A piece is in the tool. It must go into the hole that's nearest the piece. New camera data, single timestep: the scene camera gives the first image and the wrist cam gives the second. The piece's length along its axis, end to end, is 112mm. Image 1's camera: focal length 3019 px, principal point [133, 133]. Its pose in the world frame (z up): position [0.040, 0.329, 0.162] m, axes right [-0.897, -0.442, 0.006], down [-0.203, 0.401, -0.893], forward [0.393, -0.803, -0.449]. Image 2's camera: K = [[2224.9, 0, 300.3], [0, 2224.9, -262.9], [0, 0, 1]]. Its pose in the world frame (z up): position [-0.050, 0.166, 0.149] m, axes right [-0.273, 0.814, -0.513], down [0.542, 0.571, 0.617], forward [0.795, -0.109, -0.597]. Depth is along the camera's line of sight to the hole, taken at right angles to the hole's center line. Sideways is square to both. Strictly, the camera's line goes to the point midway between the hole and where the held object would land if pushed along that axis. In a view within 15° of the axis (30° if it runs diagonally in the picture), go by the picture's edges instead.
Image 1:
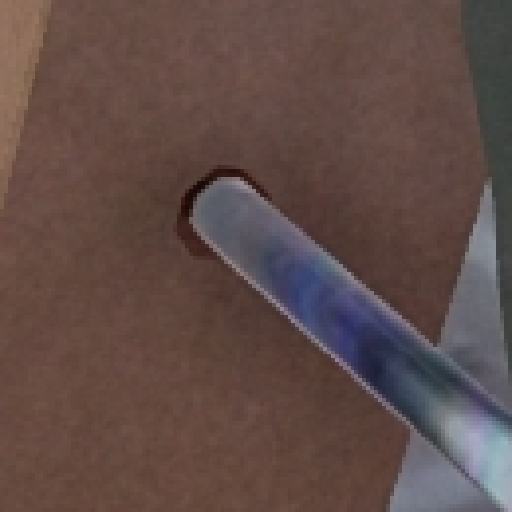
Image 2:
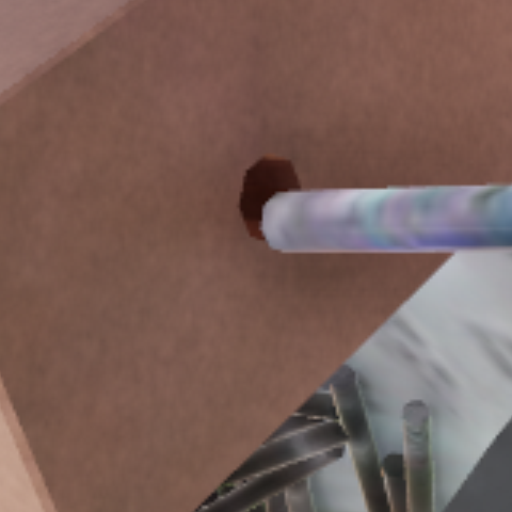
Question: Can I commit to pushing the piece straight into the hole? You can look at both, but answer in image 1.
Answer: Not yet. Tilt the piece's back end 5° to the near side, pivoting on its leading end. Shift the piece 1.8 mm to the far side. Then guide it straight in.

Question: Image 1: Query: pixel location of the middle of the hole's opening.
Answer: [223, 213]

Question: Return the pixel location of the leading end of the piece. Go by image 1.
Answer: [220, 208]

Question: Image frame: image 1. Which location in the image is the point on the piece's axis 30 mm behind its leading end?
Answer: [482, 440]

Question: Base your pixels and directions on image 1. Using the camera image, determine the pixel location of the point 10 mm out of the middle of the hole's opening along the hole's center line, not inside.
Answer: [291, 279]

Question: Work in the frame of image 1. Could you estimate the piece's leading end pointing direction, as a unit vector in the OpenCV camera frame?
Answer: [-0.50, -0.44, 0.75]

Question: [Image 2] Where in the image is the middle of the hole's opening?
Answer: [270, 198]

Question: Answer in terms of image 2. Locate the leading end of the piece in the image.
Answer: [282, 222]

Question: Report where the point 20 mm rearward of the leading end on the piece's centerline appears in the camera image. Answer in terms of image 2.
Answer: [472, 218]

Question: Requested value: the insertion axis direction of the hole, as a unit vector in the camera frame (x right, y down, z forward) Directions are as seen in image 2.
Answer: [-0.72, 0.06, 0.69]

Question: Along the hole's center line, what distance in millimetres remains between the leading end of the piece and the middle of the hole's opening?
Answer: 1.6 mm

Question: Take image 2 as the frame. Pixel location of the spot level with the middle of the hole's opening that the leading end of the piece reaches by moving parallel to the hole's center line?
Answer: [267, 220]

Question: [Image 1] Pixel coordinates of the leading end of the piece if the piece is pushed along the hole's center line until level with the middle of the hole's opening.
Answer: [209, 197]
